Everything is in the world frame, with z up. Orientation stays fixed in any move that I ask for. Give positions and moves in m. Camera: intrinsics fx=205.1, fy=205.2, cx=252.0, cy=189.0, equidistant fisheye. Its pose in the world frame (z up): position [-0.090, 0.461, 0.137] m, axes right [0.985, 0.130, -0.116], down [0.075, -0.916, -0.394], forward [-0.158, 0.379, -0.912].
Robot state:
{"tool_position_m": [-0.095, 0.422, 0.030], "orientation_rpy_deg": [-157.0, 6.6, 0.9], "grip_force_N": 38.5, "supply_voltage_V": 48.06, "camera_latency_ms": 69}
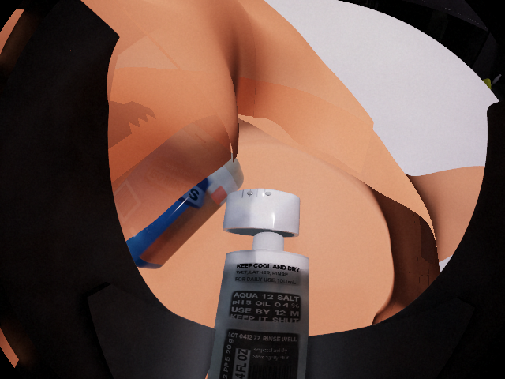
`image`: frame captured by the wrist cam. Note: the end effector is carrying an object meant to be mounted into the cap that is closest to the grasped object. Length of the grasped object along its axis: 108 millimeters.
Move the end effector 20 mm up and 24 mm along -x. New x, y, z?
[-0.119, 0.422, 0.050]
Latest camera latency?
69 ms
